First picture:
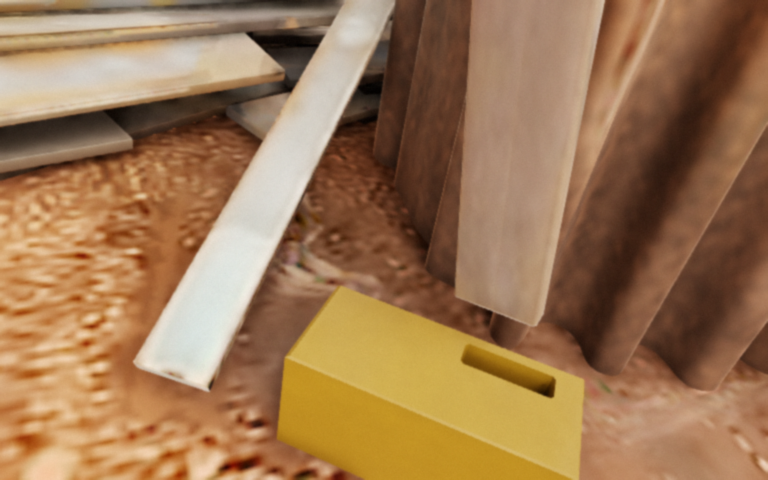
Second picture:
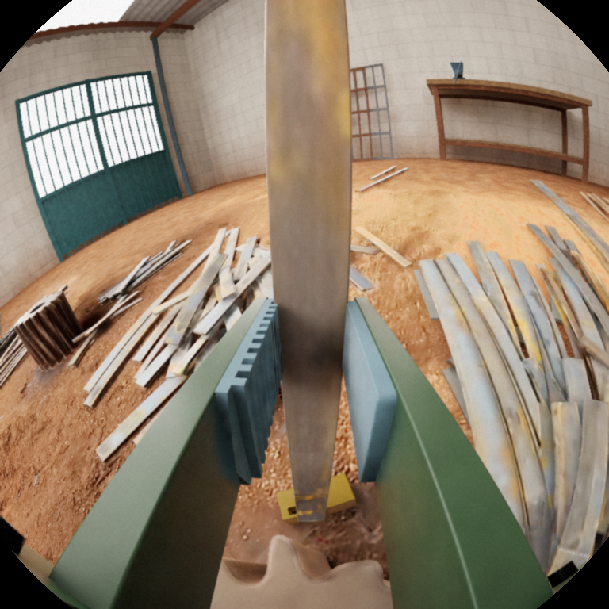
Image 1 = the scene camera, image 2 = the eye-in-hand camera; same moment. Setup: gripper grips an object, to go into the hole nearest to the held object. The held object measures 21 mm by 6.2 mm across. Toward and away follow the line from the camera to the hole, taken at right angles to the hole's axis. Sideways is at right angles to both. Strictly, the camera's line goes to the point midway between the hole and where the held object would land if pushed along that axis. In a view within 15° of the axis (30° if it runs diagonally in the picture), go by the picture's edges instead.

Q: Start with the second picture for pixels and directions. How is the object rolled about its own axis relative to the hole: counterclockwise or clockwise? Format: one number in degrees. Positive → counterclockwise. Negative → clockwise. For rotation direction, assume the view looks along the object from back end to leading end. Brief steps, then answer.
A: Across its leading end, its midline runs from (297, 518) to (324, 517)
Matched to the hole, that would run from (298, 520) to (323, 514)
So it's rolled about 13° clockwise
=> -13
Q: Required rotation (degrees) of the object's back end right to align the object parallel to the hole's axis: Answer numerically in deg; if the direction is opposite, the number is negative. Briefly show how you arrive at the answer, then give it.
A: Leading end at (311, 518)
50 mm back along its center line: (311, 496)
If it were straight, that would be at (298, 505)
The difference has a component of 12.5 px right
At about 1.55 px/mm, that's 12.5 / 1.55 = 8.1 mm
Its back end leans asin(8.1 / 50) = 9° that way, so its leading end points left
=> -9
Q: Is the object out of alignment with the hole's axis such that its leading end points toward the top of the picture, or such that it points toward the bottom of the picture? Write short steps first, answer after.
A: Leading end at (311, 518)
50 mm back along its center line: (311, 496)
If it were straight, that would be at (298, 505)
The difference has a component of 8.9 px toward the top of the picture
At about 1.39 px/mm, that's 8.9 / 1.39 = 6.4 mm
Its back end leans asin(6.4 / 50) = 7° that way, so its leading end points toward the bottom of the picture
=> Down
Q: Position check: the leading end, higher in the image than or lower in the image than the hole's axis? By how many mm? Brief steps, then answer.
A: Leading end at (311, 518), hole at (300, 508)
Gap along the axis ≈ 7.2 mm
Pushed straight in, it lands at (312, 519)
Its miss has a component of 11.2 px toward the bottom of the picture
Scale that way ≈ 1.08 px/mm
Offset = 11.2 / 1.08 = 10.4 mm
=> Lower, 10.4 mm
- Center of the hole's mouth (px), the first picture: (508, 370)
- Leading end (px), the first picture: (497, 303)
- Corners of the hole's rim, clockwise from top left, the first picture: (466, 342), (556, 377), (553, 399), (459, 362)
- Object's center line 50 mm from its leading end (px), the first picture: (522, 105)
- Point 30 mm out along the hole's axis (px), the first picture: (555, 267)
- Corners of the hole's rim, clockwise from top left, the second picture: (287, 508), (311, 501), (314, 508), (289, 515)
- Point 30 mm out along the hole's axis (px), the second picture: (292, 500)
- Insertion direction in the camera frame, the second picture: [0.18, 0.82, 0.54]
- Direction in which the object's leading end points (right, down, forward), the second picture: [0.02, 0.90, 0.44]
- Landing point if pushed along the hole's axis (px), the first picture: (489, 325)
